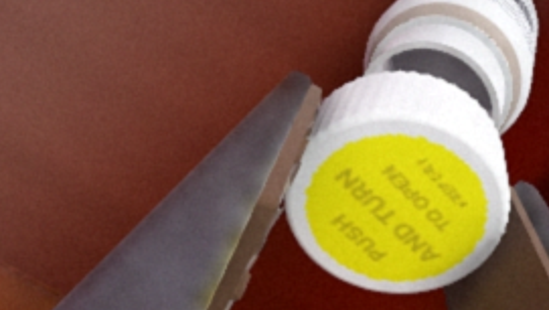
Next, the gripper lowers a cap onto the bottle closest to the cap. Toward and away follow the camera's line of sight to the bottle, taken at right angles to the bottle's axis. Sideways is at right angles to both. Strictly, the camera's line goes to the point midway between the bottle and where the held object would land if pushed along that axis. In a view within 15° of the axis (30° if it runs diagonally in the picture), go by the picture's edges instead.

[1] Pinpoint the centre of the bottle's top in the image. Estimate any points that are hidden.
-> [427, 111]
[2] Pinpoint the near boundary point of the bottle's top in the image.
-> [458, 49]
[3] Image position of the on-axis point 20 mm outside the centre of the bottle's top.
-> [406, 153]
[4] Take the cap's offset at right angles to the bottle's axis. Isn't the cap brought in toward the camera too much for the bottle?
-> No
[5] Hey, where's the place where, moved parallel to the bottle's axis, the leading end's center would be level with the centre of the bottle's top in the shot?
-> [425, 118]
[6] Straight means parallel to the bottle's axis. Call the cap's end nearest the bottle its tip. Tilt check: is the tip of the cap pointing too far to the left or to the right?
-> left
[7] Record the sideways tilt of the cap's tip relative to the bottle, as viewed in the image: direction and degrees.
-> Left, 10°
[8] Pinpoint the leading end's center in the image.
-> [402, 164]
